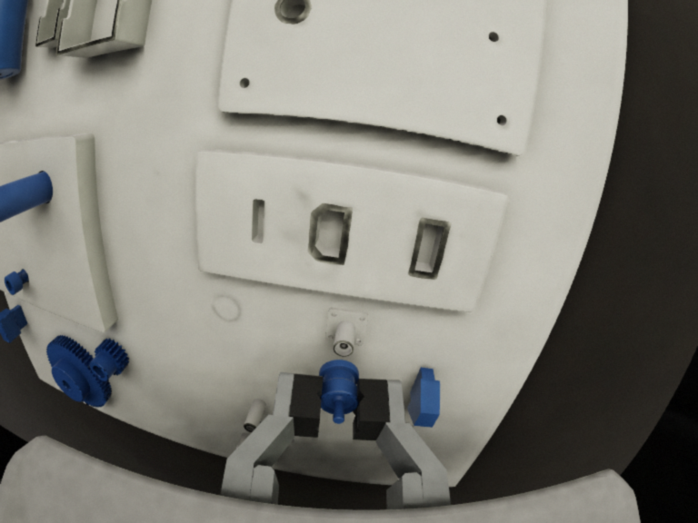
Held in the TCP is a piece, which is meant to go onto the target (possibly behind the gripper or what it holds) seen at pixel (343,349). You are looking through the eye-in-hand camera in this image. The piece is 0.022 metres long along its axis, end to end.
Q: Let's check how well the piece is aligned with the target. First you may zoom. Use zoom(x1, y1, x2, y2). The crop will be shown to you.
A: zoom(290, 310, 410, 430)
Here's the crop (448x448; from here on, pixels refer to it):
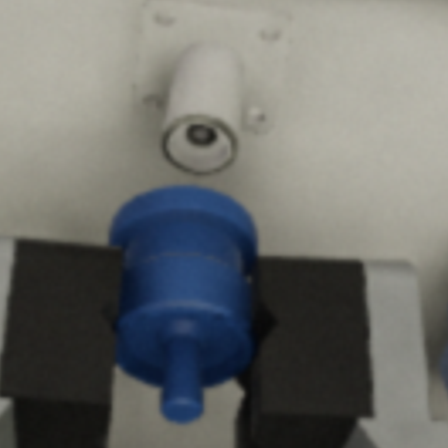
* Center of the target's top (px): (199, 147)
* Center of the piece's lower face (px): (183, 233)
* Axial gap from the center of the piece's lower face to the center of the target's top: 14.1 mm
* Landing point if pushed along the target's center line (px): (195, 147)
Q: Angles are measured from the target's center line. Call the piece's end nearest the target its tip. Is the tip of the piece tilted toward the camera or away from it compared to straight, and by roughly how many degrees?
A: Toward the camera, 3°
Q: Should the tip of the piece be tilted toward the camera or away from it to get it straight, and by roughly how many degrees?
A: Away from the camera, 3°
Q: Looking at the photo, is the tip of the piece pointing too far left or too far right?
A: It's pointing too far left.
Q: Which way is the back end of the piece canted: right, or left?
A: It's canted right.
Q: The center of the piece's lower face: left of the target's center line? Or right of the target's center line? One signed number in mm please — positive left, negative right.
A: 0.4
